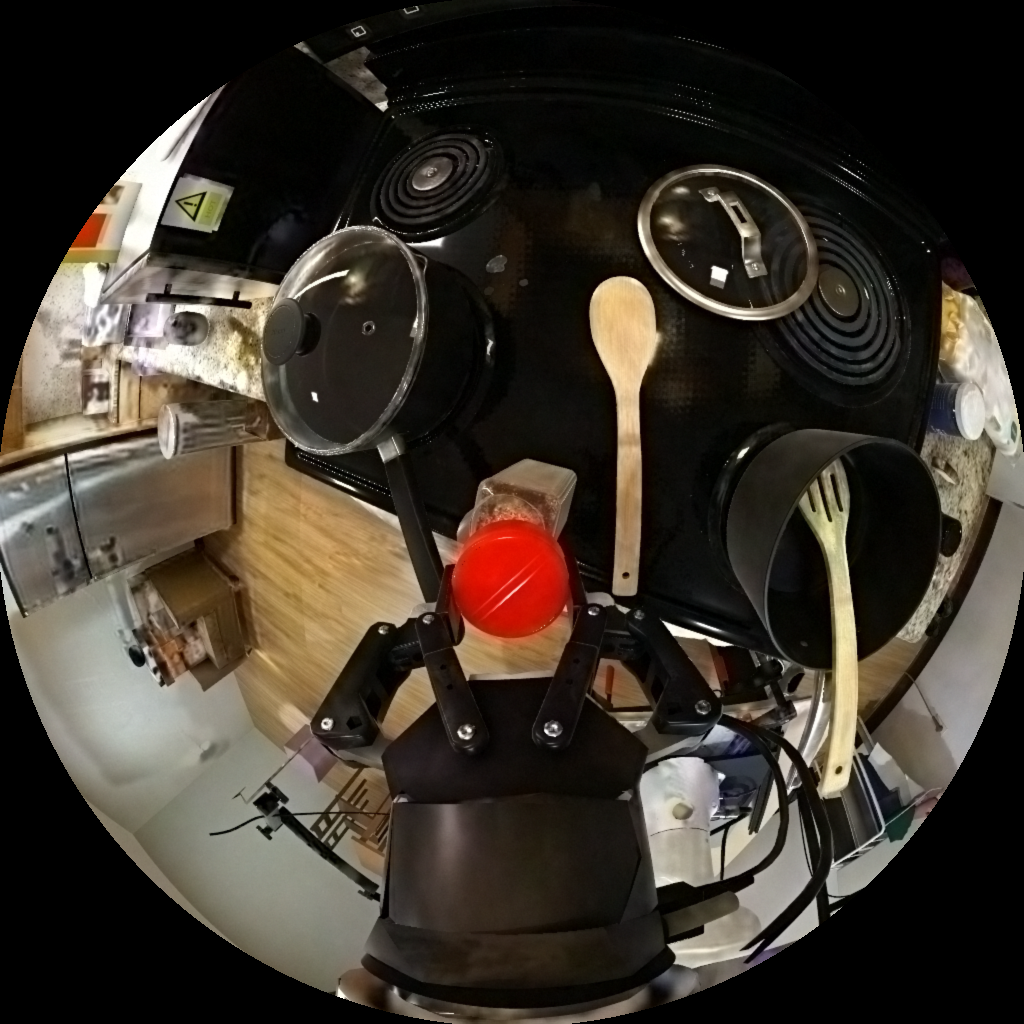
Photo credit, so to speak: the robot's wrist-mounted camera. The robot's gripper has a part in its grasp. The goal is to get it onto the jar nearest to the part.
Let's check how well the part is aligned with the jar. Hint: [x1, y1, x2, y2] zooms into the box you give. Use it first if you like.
[430, 460, 660, 690]
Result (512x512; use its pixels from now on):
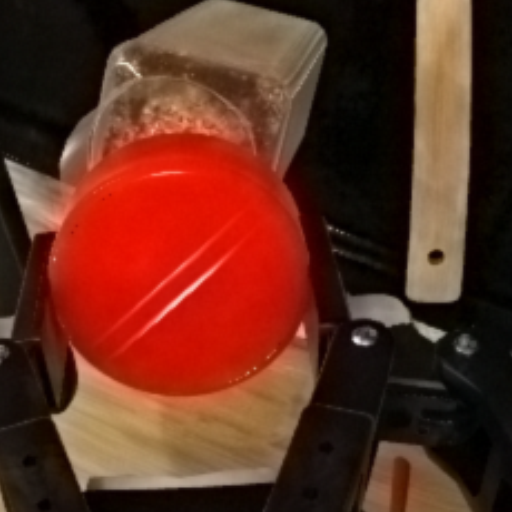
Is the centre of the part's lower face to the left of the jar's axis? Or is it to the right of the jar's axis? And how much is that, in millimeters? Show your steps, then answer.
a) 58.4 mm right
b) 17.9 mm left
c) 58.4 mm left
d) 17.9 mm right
Leading end at (181, 249), jar at (145, 190)
Gap along the axis ≈ 25.2 mm
Pushed straight on, it lands at (210, 209)
Its miss has a component of 65.3 px to the right
Scale that way ≈ 3.64 px/mm
Offset = 65.3 / 3.64 = 17.9 mm
Final answer: d
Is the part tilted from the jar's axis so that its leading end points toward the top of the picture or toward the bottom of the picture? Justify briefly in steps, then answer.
Leading end at (181, 249)
20 mm back along its center line: (179, 285)
If it were straight, that would be at (153, 288)
The difference has a component of 4.7 px toward the top of the picture
At about 4.14 px/mm, that's 4.7 / 4.14 = 1.1 mm
Its rear end leans asin(1.1 / 20) = 3° that way, so its leading end points toward the bottom of the picture
Final answer: down
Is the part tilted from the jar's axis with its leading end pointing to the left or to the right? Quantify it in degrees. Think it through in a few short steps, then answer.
Leading end at (181, 249)
20 mm back along its center line: (179, 285)
If it were straight, that would be at (153, 288)
The difference has a component of 24.5 px to the right
At about 4.56 px/mm, that's 24.5 / 4.56 = 5.4 mm
Its rear end leans asin(5.4 / 20) = 16° that way, so its leading end points to the left
Final answer: left, 16 deg
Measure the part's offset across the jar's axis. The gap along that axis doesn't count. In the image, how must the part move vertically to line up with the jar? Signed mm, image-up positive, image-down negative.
+3.3 mm
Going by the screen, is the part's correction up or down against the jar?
The correction is up on the screen.
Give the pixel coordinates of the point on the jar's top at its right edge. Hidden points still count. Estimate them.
(238, 200)
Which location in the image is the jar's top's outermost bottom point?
(146, 274)
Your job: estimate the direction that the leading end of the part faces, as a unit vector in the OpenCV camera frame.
[0.03, -0.22, 0.97]
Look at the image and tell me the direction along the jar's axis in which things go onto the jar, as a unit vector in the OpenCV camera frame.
[0.29, -0.27, 0.92]
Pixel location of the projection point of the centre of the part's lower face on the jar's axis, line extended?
(109, 227)
